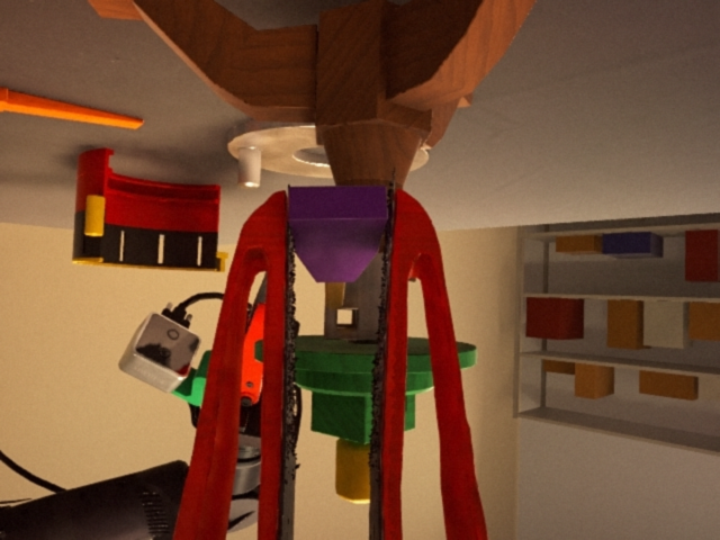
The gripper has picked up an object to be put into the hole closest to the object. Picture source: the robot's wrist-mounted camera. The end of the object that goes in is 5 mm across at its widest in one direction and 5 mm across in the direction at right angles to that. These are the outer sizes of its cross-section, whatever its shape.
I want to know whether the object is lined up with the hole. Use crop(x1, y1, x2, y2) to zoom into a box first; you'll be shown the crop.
crop(270, 250, 390, 370)
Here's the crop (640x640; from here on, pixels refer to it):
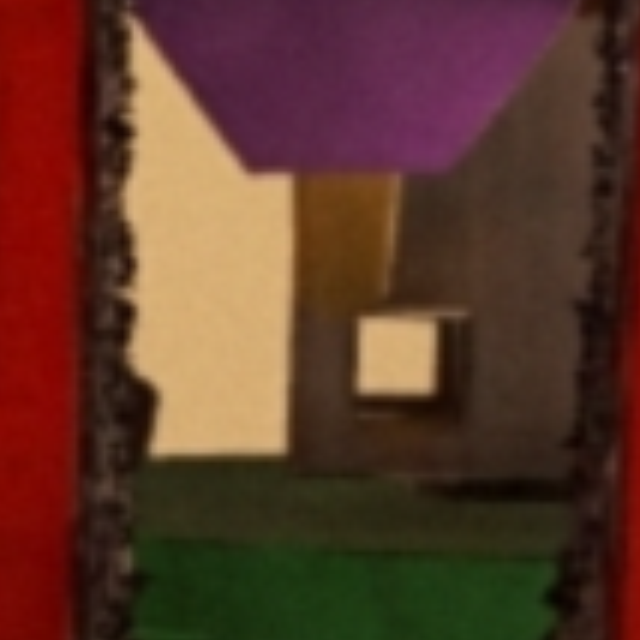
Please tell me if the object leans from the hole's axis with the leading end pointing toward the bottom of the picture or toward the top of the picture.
Down
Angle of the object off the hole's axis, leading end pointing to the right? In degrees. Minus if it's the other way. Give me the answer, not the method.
0.4
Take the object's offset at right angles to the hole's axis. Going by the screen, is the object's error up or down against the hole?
The error is up on the screen.
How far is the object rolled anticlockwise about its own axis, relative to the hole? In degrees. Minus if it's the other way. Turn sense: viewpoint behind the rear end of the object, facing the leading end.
3.2
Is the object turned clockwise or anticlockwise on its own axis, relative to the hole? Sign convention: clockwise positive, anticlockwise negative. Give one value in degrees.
-3.2
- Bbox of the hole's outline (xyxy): [353, 314, 463, 425]
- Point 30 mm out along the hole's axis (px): [434, 401]
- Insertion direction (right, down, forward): [-0.06, 0.04, 1.00]
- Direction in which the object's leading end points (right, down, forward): [-0.05, 0.28, 0.96]
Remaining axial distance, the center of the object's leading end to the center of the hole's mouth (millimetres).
Can't tell exactly from nearly end-on: probably 0 to 4 mm. A look from the side would settle it.
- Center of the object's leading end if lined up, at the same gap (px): [409, 371]
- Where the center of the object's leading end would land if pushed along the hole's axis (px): [340, 279]
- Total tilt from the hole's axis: 13.5°
